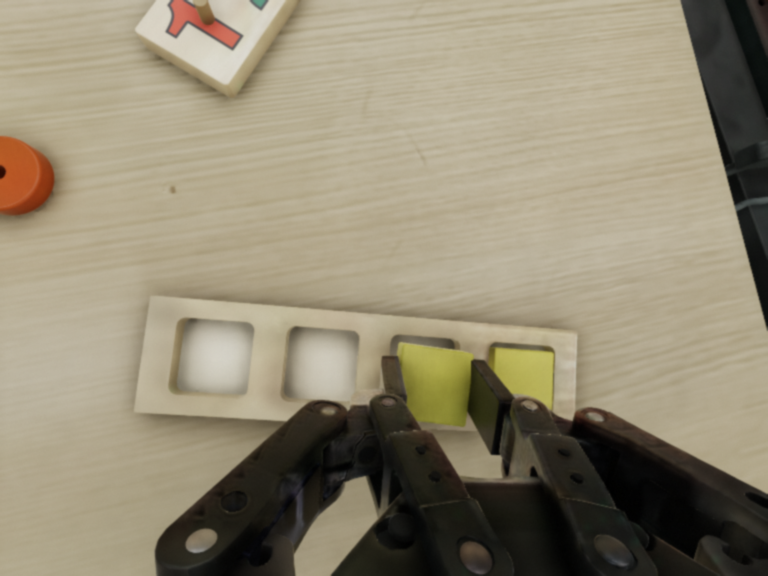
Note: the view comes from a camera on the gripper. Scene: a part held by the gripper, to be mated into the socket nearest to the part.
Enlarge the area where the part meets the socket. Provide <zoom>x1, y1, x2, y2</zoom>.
<zoom>350, 310, 480, 440</zoom>
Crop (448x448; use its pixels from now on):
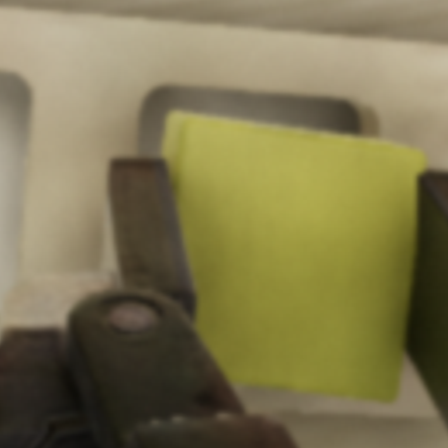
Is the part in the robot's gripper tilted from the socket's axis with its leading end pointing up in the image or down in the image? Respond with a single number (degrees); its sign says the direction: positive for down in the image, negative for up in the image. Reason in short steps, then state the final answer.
Leading end at [264, 240]
10 mm back along its center line: [280, 252]
If it were straight, that would be at [281, 251]
The difference has a component of 0.5 px down in the image
At about 8.13 px/mm, that's 0.5 / 8.13 = 0.1 mm
Its back end leans asin(0.1 / 10) = 1° that way, so its leading end points up in the image
So: -1
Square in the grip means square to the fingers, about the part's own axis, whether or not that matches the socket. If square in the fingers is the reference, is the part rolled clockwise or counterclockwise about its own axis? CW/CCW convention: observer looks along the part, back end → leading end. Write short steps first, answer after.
Across its leading end, its midline runs from [249, 357] to [279, 125]
Square in the fingers, that would run from [260, 357] to [267, 124]
So it's rolled about 6° clockwise
So: Clockwise
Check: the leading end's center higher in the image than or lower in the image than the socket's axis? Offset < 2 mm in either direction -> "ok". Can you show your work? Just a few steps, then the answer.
Leading end at [264, 240], socket at [253, 216]
Gap along the axis ≈ 14.8 mm
Pushed straight in, it lands at [242, 225]
Its miss has a component of 8.1 px down in the image
Scale that way ≈ 7.06 px/mm
Offset = 8.1 / 7.06 = 1.1 mm
So: ok
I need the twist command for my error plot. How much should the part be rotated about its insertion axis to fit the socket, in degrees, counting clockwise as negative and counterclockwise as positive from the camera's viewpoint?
3°
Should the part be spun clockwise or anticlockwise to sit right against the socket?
anticlockwise
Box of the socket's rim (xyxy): [121, 81, 381, 352]
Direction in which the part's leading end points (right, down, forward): [-0.09, 0.09, 0.99]
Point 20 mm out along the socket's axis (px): [286, 236]
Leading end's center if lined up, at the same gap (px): [276, 231]
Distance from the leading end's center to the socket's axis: 2.1 mm
